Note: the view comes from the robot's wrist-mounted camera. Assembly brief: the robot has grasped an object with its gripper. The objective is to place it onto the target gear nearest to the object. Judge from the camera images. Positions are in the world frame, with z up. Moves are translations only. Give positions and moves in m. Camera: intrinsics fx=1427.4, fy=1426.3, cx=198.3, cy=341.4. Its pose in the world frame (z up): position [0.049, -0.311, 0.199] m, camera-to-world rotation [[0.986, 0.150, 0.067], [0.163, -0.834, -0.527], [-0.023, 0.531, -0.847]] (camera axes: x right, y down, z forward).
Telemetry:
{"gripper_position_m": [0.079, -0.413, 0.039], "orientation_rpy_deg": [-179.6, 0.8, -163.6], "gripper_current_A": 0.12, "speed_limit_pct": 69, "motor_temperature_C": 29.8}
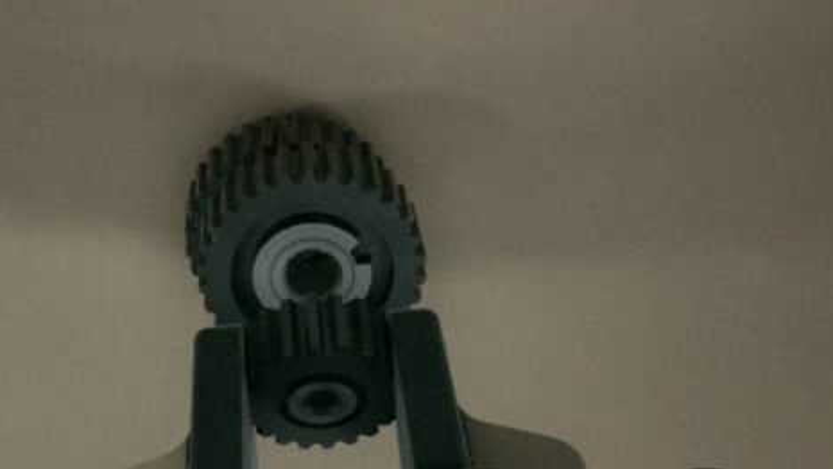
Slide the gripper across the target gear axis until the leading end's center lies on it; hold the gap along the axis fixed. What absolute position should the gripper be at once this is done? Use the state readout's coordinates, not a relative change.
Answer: [0.078, -0.410, 0.039]
